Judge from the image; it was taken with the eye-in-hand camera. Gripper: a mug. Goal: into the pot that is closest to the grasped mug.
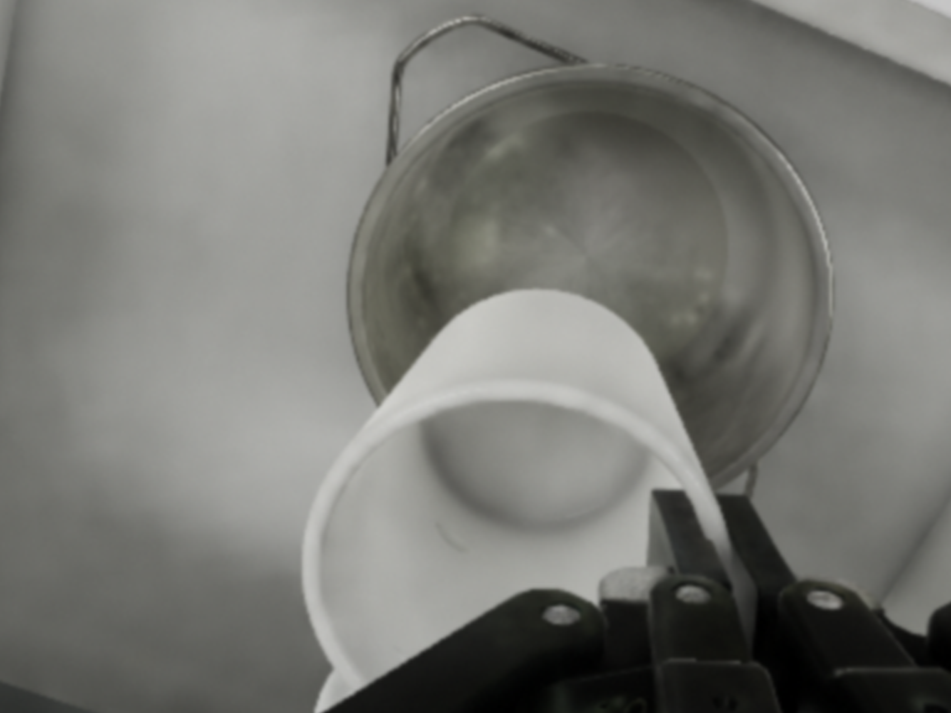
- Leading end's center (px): [538, 412]
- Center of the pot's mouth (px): [586, 316]
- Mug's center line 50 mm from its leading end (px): [526, 499]
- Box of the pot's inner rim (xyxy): [363, 84, 816, 512]
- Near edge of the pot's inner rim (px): [603, 81]
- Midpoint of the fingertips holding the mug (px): [696, 537]
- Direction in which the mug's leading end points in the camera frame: [0.05, -0.27, 0.96]
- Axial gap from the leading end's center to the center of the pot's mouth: 0.5 cm
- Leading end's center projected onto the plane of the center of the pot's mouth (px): [539, 404]
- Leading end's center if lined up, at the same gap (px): [586, 323]
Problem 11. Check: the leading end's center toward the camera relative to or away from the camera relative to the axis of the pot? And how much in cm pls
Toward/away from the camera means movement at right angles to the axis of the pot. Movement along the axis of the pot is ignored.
Away, 2.5 cm
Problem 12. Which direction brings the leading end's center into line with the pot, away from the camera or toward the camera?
Toward
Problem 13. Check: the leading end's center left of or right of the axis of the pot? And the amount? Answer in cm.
Left, 1.0 cm
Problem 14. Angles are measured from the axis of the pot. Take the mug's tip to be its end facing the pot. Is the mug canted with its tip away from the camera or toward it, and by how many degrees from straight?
Tip away from the camera, 5°
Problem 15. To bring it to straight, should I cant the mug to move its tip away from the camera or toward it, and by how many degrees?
Tip toward the camera, 5°
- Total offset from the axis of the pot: 2.7 cm
